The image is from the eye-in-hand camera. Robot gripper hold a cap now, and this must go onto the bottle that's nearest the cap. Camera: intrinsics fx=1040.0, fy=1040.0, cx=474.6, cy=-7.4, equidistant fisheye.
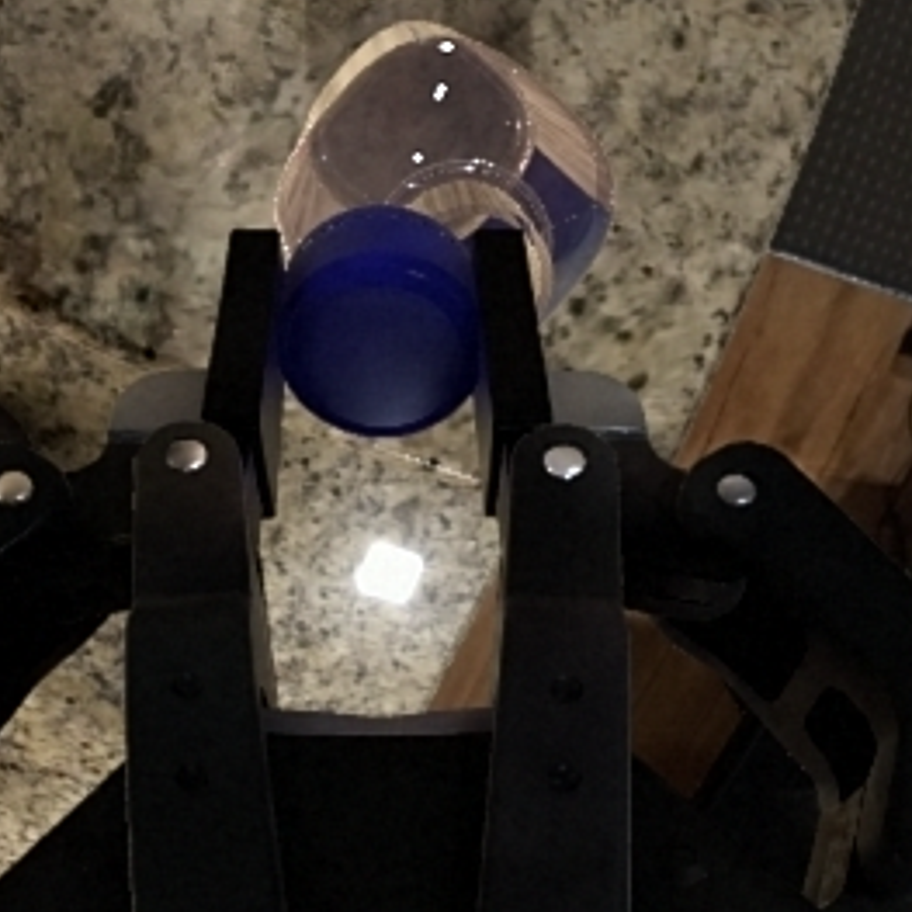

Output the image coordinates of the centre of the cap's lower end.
(381, 296)
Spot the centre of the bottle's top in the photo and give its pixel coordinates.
(474, 280)
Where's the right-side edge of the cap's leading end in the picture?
(479, 278)
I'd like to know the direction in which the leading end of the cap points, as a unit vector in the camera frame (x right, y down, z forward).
[-0.08, -0.14, 0.99]
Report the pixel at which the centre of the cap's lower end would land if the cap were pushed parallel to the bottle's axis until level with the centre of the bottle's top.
(380, 282)
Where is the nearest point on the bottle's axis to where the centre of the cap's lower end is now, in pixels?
(480, 295)
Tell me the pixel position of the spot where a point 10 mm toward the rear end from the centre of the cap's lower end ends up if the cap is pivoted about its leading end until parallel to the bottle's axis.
(382, 317)
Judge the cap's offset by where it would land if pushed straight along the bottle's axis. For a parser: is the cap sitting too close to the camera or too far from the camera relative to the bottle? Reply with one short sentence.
It is too close to the camera.
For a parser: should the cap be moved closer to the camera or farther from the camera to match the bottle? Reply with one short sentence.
It should be moved farther from the camera.
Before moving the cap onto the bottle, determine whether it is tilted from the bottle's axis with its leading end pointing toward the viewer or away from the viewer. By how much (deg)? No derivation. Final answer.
7 deg toward
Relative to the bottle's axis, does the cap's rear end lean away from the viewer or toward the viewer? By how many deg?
7 deg away
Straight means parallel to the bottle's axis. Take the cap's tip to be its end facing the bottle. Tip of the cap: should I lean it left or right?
Left.
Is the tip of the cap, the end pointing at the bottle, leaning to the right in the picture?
Yes
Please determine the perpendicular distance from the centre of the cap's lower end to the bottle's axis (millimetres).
15
